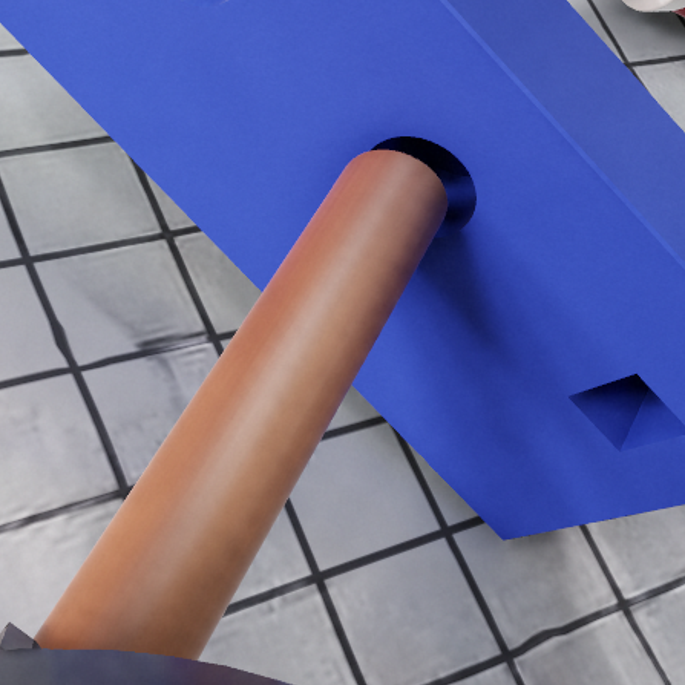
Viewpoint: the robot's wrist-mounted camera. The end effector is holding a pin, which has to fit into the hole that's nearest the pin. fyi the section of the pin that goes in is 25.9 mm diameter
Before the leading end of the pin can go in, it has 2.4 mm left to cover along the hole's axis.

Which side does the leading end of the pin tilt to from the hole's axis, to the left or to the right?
Left
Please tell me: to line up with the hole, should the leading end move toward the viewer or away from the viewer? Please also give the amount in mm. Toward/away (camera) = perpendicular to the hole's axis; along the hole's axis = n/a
Toward, 2.5 mm
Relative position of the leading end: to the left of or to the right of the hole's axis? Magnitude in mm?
Left, 3.6 mm
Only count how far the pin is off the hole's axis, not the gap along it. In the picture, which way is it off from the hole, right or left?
left
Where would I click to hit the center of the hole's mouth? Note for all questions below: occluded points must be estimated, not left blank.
(416, 188)
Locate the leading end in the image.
(394, 192)
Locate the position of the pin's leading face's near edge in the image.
(420, 156)
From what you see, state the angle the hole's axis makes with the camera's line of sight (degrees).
42°
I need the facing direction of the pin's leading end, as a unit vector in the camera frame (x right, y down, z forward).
[0.51, -0.69, 0.51]
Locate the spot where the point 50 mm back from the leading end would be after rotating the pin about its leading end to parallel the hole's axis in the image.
(294, 325)
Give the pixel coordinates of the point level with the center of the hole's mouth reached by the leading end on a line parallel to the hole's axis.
(399, 186)
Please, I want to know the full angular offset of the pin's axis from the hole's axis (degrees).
4°
